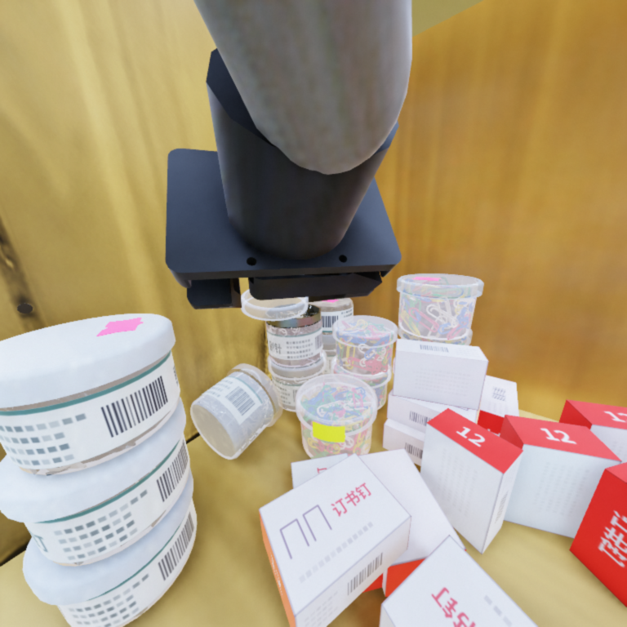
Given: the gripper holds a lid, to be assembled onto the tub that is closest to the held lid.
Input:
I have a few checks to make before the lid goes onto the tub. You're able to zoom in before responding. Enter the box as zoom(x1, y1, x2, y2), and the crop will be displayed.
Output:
zoom(180, 200, 350, 370)
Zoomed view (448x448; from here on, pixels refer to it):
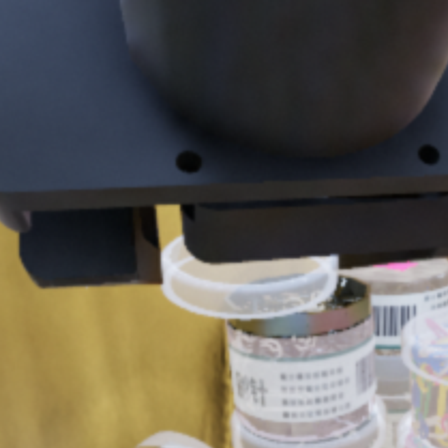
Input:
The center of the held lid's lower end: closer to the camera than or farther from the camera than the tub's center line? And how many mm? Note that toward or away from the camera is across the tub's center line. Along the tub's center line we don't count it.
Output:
Unclear from this view: probably between 8.0 mm closer and 3.0 mm farther. I'd look again from closer, or from another side.
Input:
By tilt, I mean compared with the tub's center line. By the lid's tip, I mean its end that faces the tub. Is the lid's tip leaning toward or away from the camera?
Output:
It's leaning away from the camera.
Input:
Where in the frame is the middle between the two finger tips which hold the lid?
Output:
(247, 257)
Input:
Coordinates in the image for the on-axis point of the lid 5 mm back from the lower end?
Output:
(250, 262)
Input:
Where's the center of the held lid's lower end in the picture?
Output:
(251, 277)
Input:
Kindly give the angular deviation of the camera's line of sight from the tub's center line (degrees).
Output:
74°
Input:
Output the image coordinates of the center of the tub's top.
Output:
(298, 291)
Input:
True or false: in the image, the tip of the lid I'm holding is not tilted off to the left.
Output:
False
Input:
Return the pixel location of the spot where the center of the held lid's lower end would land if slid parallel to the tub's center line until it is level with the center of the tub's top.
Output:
(253, 300)
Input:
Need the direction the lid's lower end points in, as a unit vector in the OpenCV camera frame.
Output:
[-0.04, 0.89, 0.45]
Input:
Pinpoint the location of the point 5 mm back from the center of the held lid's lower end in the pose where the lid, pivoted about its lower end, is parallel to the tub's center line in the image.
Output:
(249, 262)
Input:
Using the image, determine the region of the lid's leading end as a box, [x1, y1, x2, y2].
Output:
[160, 244, 337, 318]
